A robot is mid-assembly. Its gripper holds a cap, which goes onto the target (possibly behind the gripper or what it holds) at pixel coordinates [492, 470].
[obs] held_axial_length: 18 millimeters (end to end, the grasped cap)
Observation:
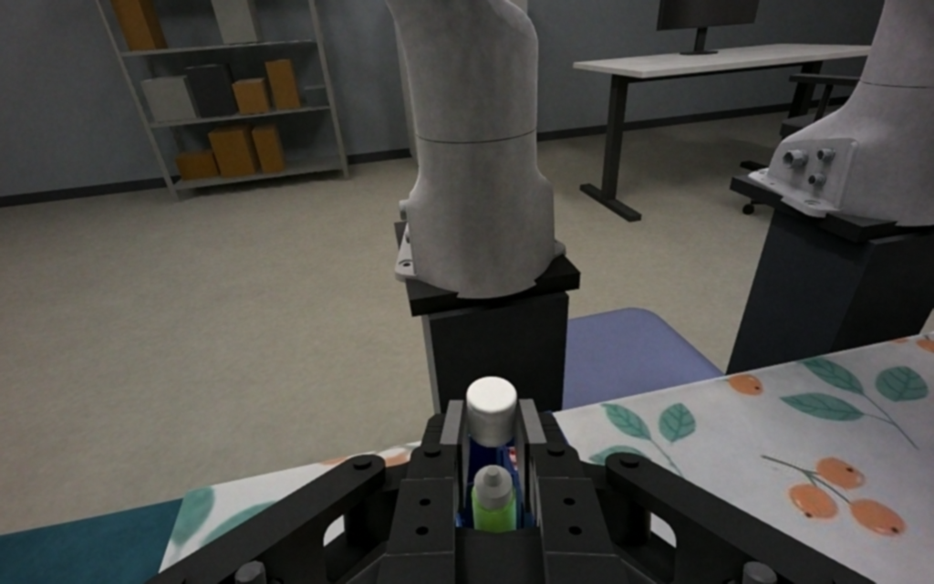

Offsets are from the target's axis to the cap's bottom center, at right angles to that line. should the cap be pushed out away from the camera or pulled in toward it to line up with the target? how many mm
pulled in toward the camera, 3.6 mm
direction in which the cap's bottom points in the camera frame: [0.04, 0.85, 0.52]
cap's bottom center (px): (491, 428)
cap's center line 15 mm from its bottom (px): (491, 399)
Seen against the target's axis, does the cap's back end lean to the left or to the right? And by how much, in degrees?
right, 2°
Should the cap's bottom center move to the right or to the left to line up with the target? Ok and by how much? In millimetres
left, 0.5 mm
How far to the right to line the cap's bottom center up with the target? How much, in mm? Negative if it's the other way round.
-0.5
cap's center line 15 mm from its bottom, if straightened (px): (490, 398)
